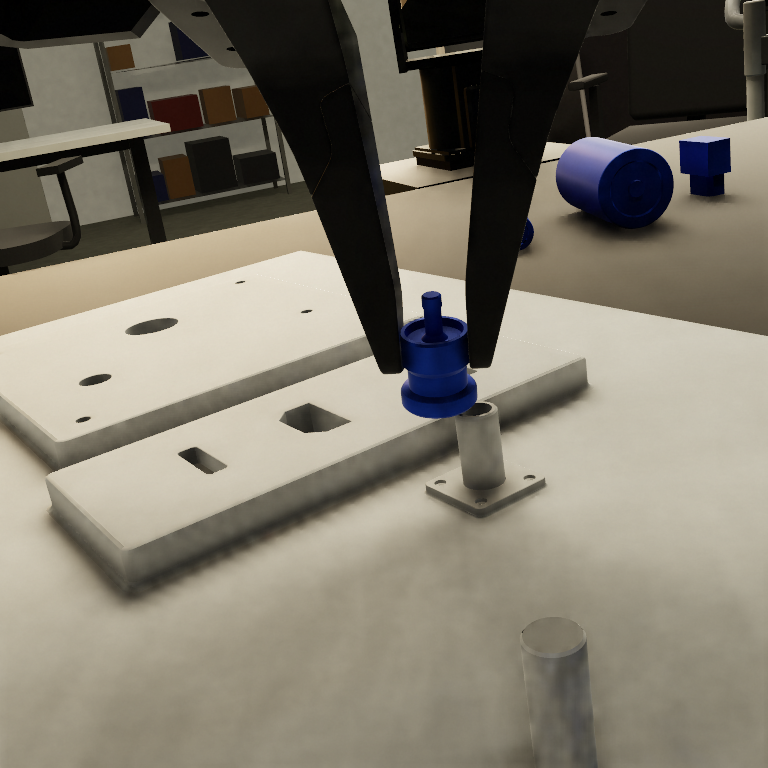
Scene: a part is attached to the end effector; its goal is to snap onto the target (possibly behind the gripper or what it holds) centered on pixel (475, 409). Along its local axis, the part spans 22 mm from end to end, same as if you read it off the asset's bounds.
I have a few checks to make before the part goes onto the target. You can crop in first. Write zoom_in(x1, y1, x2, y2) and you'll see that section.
zoom_in(350, 220, 550, 420)
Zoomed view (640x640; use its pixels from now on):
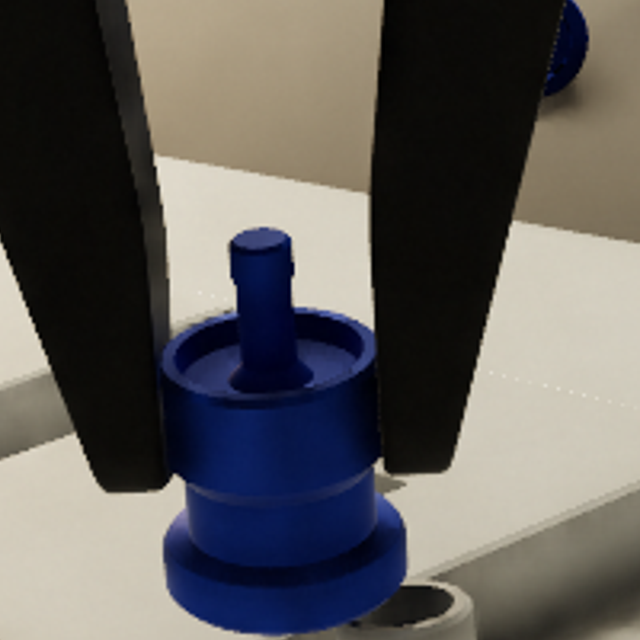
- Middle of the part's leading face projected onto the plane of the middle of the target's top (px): [291, 609]
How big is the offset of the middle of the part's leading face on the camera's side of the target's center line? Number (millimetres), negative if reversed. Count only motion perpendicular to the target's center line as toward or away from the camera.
-1.5
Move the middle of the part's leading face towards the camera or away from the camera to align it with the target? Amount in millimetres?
1.5 mm towards
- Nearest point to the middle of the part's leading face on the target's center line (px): [397, 573]
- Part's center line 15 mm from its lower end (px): [268, 351]
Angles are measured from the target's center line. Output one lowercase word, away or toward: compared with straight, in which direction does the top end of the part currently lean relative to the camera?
toward
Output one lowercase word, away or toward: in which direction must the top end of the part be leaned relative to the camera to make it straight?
away
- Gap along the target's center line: 2.1 mm
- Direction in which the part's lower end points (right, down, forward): [0.10, 0.88, 0.47]
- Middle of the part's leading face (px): [287, 577]
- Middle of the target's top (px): [401, 605]
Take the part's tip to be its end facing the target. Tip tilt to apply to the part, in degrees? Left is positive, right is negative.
-2.9°
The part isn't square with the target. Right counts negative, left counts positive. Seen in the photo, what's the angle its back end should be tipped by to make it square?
2.9°
